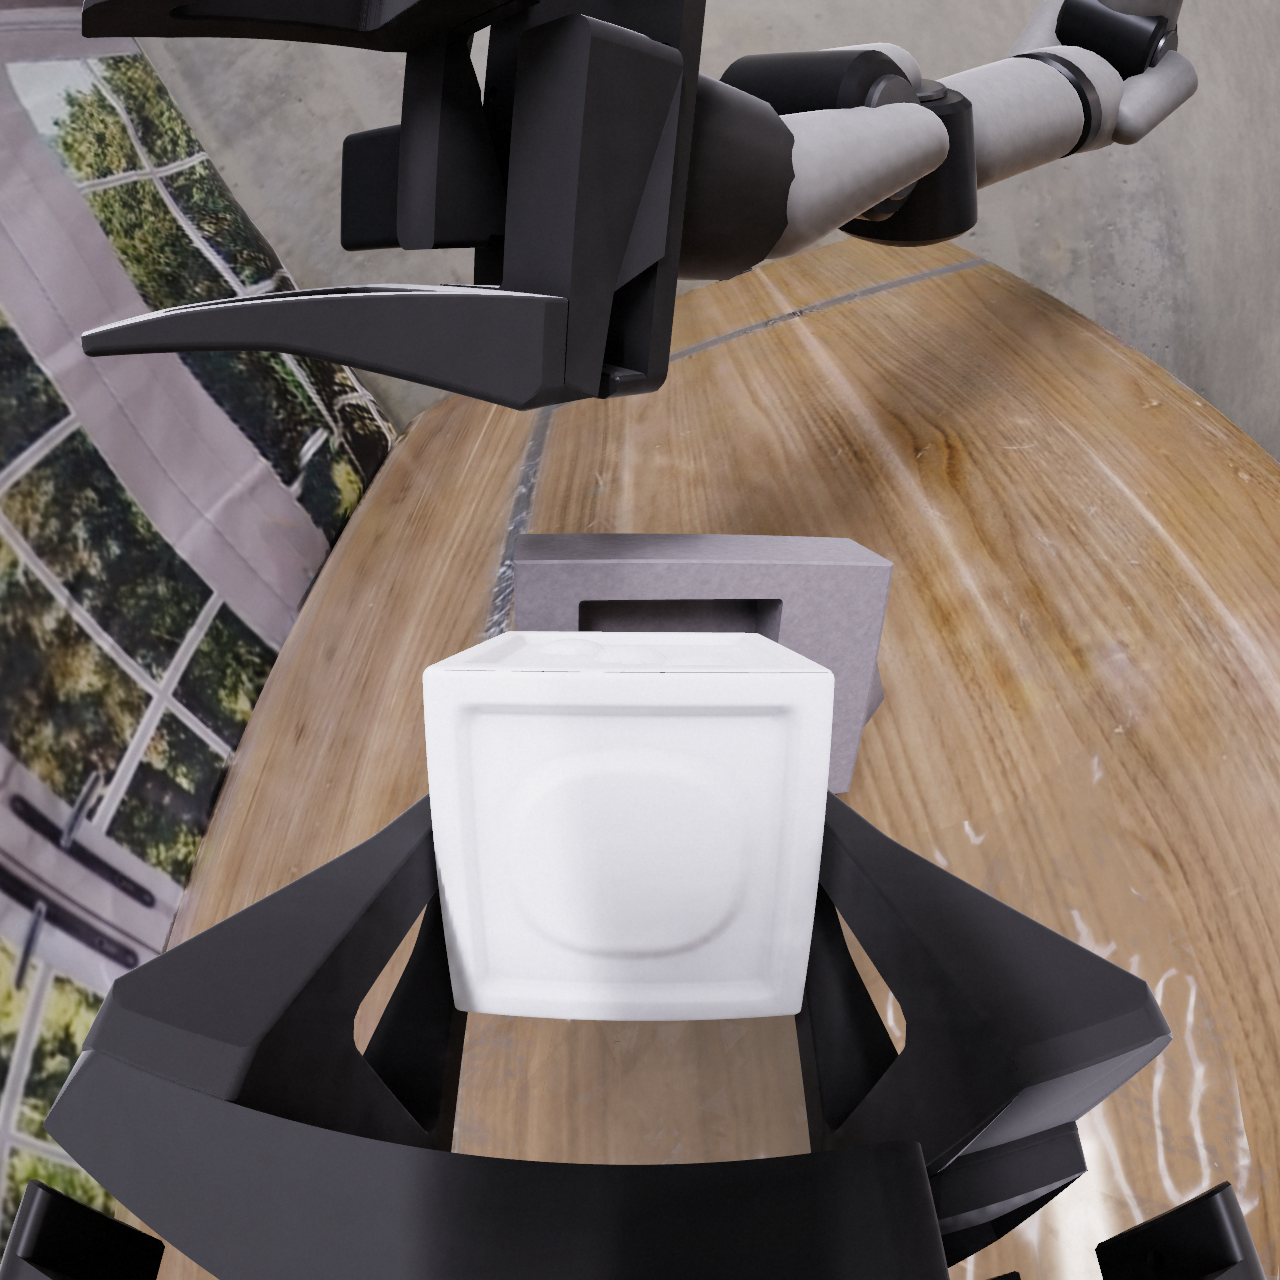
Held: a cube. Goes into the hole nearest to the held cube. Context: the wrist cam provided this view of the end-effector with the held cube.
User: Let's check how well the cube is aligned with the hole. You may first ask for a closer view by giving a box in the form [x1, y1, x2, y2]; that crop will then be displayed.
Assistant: [220, 330, 990, 1100]
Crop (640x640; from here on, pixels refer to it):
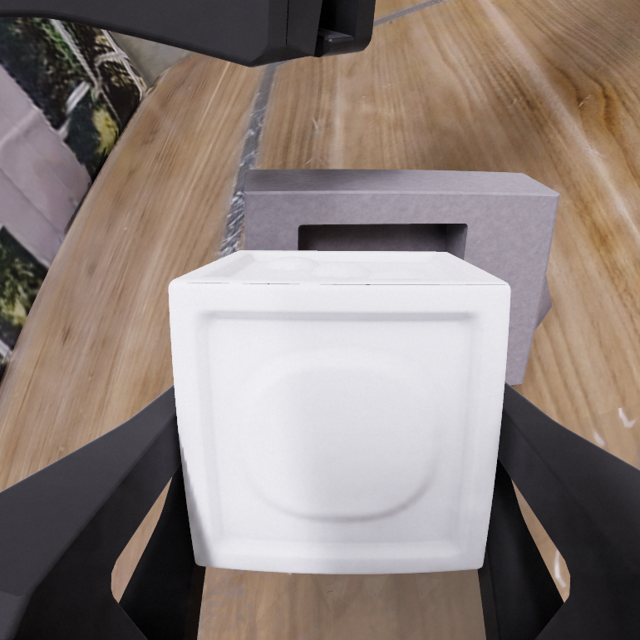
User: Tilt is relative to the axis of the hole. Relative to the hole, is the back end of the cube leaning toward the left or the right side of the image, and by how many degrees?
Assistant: Toward the left side, 3 degrees
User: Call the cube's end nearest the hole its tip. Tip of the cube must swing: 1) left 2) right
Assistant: 1
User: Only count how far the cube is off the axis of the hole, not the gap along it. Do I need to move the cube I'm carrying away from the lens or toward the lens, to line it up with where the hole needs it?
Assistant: I need to move it away from the lens.
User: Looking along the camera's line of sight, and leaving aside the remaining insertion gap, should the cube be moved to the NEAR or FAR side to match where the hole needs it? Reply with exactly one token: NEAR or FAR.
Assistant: FAR
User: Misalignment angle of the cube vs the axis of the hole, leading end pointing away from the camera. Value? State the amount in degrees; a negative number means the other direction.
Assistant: 18
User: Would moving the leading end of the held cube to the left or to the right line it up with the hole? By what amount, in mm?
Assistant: 15 mm right
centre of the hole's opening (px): (380, 303)
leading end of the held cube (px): (342, 355)
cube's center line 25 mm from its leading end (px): (340, 389)
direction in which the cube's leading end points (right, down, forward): [0.00, -0.10, 0.99]
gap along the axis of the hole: 38 mm
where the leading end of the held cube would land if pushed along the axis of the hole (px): (326, 290)
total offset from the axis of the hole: 19 mm
